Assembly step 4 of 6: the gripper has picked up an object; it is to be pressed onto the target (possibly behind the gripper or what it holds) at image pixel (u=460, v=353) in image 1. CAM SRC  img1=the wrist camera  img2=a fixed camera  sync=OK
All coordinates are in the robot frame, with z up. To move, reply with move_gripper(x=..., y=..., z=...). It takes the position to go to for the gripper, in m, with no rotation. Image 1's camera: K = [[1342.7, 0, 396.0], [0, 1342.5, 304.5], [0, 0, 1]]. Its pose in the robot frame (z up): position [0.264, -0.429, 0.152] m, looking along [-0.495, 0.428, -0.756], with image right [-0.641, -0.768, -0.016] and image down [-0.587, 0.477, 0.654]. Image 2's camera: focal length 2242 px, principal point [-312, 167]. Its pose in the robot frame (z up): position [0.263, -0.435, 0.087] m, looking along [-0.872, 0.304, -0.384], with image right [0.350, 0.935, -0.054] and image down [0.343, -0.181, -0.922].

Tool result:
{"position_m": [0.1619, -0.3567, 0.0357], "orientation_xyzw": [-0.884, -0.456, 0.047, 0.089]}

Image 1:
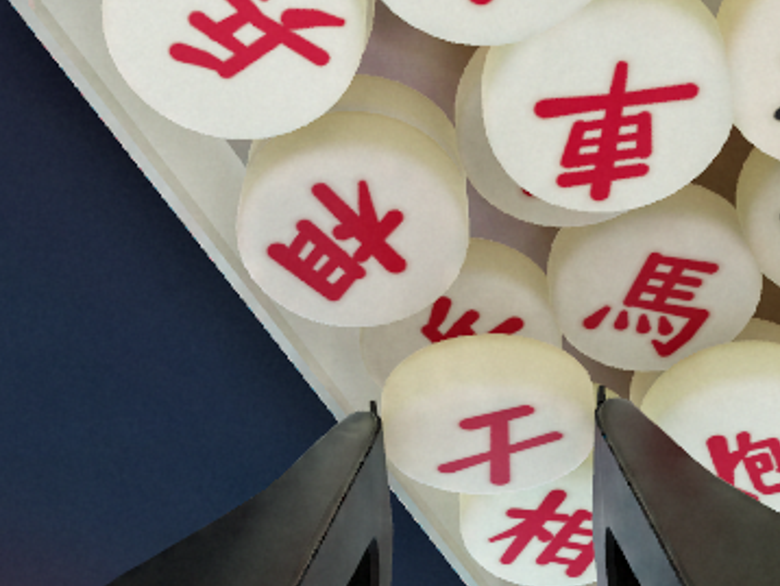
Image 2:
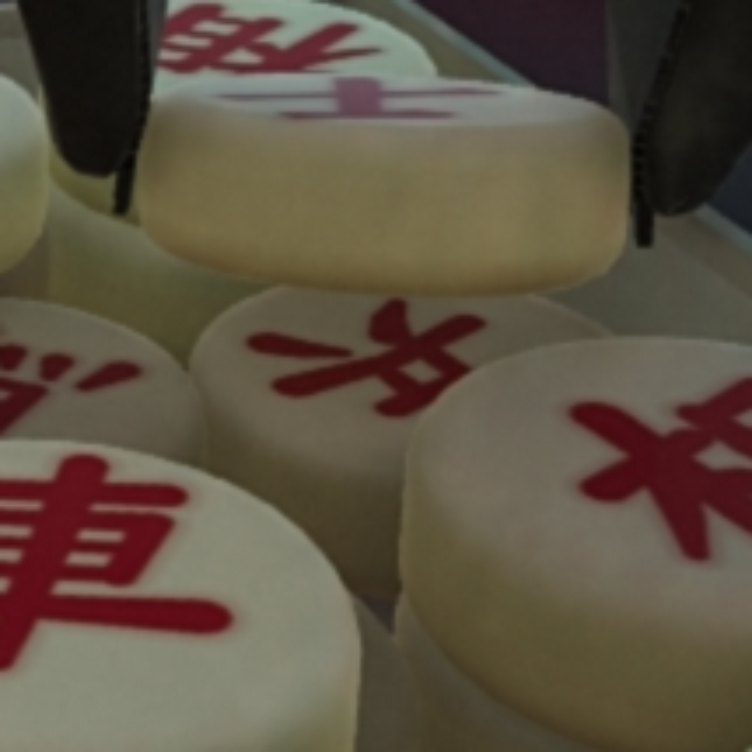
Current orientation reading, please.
[-0.884, -0.456, 0.047, 0.089]
